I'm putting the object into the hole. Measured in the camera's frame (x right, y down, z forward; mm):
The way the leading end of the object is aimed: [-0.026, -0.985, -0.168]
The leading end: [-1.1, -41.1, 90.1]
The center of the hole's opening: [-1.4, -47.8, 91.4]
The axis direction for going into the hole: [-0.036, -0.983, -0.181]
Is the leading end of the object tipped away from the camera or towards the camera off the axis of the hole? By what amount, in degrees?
1° away
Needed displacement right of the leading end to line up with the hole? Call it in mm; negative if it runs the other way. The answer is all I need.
-0.1
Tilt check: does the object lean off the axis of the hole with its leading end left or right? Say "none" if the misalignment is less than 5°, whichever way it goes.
none
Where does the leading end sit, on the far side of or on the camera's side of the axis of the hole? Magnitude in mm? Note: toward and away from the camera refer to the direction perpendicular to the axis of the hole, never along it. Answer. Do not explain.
2.5 mm to the camera's side
